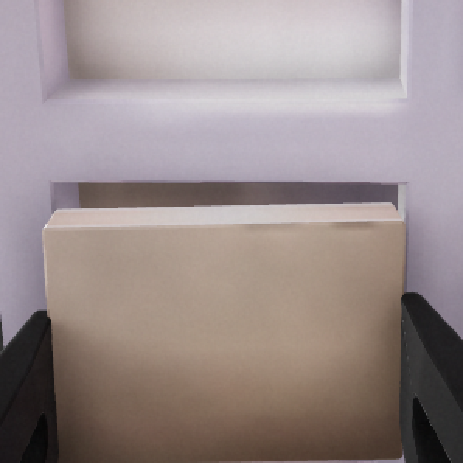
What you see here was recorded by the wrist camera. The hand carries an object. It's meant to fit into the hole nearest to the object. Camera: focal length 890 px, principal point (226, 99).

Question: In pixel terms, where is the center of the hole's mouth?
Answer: (229, 300)

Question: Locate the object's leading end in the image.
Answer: (226, 319)

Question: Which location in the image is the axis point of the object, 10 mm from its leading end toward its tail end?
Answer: (226, 347)

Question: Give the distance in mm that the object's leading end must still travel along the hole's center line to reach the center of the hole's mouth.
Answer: 5 mm

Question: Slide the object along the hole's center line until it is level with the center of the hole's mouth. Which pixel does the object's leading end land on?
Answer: (230, 302)

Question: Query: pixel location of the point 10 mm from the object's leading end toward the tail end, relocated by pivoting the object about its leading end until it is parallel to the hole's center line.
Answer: (219, 353)

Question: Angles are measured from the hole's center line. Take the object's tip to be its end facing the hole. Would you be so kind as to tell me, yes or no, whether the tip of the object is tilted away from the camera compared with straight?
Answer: Yes

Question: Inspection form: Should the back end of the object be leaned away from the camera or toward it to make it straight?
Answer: The back end should be leaned 7° away from the camera.

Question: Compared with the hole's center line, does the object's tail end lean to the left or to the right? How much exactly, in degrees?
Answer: right, 4 degrees
